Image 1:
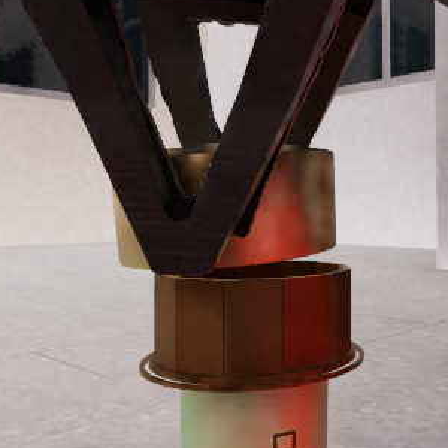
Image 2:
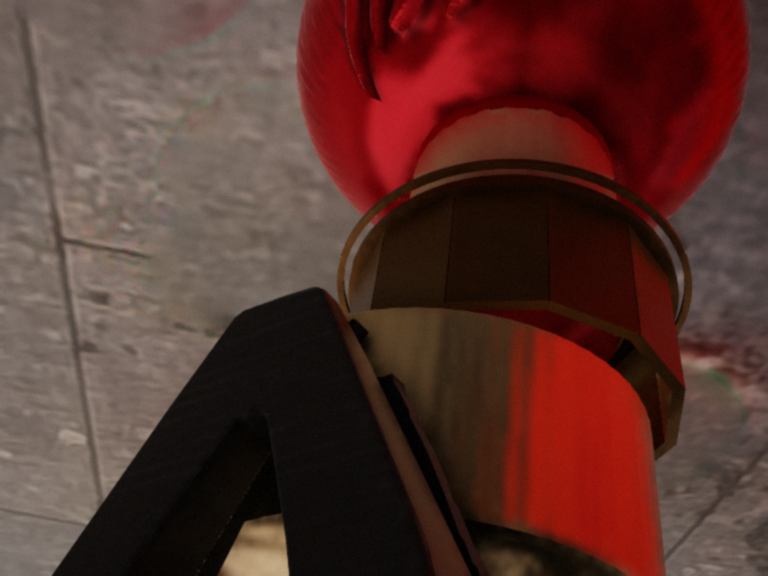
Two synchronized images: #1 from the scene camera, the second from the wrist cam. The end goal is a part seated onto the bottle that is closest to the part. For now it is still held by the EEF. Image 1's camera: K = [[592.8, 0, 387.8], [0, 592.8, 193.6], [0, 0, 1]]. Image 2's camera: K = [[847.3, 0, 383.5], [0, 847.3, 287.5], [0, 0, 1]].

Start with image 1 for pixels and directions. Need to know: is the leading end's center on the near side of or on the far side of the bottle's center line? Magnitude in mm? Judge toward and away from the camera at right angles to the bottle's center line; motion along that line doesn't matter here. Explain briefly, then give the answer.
Image 1: leading end at (233, 252), bottle at (256, 268)
Image 2: leading end at (443, 428), bottle at (505, 416)
Let g be the gap along the axis, d the offset away from image 1's camera, and s the offset to the right in image 1
s ≈ -5.1 mm
In image 1 it looks 3.7 mm out along the axis: 0.99 g + 0.1 d = 3.7
In image 2 it looks -7.2 mm across the axis (right is positive): -0.59 d + 0.81 s = -7.2
Solving: g = 3.2 mm, d = 5.2 mm
Answer: Far side, 5.2 mm
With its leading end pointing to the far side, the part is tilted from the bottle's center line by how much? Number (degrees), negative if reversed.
3
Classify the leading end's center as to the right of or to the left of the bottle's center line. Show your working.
Leading end at (233, 252), bottle at (256, 268)
Gap along the axis ≈ 3.2 mm
Pushed straight on, it lands at (233, 266)
Its miss has a component of 23.4 px left
Scale that way ≈ 4.56 px/mm
Offset = 23.4 / 4.56 = 5.1 mm
Answer: Left
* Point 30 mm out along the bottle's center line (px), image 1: (255, 133)
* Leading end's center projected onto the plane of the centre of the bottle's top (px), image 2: (445, 407)
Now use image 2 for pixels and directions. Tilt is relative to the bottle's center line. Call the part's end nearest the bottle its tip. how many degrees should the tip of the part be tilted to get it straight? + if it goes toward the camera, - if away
-4°
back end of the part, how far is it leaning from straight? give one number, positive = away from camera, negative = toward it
+4°
